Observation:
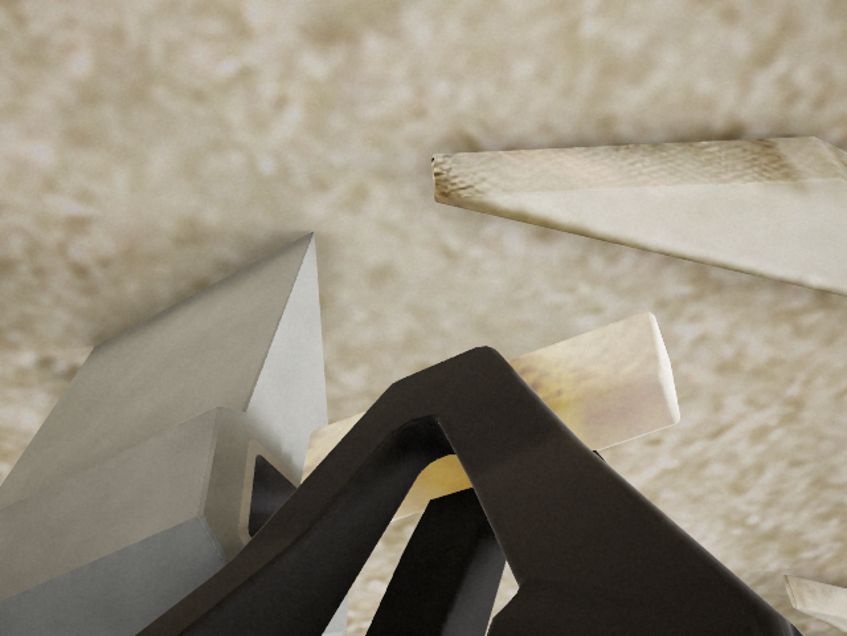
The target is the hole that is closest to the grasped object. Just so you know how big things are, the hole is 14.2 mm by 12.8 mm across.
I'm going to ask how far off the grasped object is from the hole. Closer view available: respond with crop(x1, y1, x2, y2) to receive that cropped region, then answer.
crop(210, 146, 700, 636)
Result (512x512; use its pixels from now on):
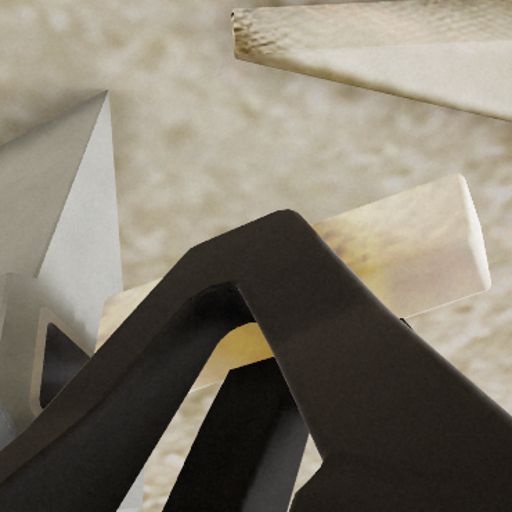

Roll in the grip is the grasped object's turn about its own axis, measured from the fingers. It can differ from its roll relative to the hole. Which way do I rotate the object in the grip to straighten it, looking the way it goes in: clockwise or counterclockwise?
clockwise

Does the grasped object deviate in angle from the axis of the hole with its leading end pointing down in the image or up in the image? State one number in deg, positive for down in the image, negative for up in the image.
-3

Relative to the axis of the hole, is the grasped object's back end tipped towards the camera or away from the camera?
Towards

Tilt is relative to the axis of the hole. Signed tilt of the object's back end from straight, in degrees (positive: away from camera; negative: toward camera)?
-5°

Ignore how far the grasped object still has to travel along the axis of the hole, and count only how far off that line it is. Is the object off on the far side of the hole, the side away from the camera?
Yes

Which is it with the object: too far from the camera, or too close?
Too far from the camera, 3.4 mm.

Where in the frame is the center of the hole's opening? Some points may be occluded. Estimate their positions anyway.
(78, 391)

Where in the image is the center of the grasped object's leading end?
(119, 354)

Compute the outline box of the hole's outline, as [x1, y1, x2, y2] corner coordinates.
[36, 318, 115, 465]

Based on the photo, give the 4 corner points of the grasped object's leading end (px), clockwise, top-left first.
(99, 297), (150, 348), (139, 411), (85, 360)

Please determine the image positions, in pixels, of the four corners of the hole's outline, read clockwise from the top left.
(48, 318), (115, 379), (109, 465), (36, 405)

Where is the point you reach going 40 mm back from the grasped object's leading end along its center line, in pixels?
(420, 250)

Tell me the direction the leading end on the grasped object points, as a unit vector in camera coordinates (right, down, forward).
[-0.85, 0.35, 0.40]

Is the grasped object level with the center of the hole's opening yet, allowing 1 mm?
No

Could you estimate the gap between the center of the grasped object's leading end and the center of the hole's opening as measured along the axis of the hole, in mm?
5.2 mm

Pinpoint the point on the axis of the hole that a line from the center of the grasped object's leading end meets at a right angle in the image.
(113, 377)

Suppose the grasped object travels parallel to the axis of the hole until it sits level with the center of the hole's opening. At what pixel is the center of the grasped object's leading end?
(85, 368)
